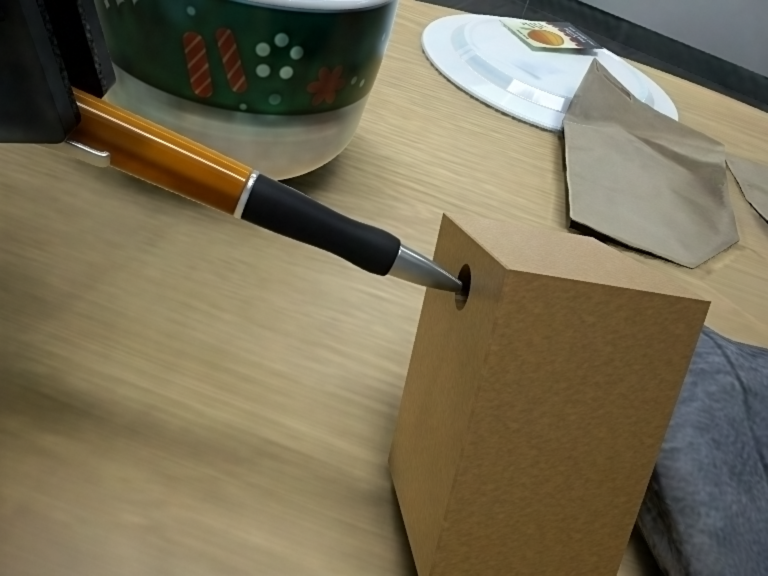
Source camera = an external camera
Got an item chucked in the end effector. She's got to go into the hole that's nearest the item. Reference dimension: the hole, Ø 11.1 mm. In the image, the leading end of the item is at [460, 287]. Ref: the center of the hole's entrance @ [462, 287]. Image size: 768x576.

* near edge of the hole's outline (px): [470, 288]
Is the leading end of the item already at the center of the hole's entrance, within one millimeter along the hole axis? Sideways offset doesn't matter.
yes
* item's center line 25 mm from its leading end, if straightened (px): [354, 271]
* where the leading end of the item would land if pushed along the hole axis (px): [462, 288]
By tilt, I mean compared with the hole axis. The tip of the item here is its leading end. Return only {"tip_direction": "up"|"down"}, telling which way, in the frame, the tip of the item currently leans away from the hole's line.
{"tip_direction": "down"}
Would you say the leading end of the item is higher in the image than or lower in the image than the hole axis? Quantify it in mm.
0 mm
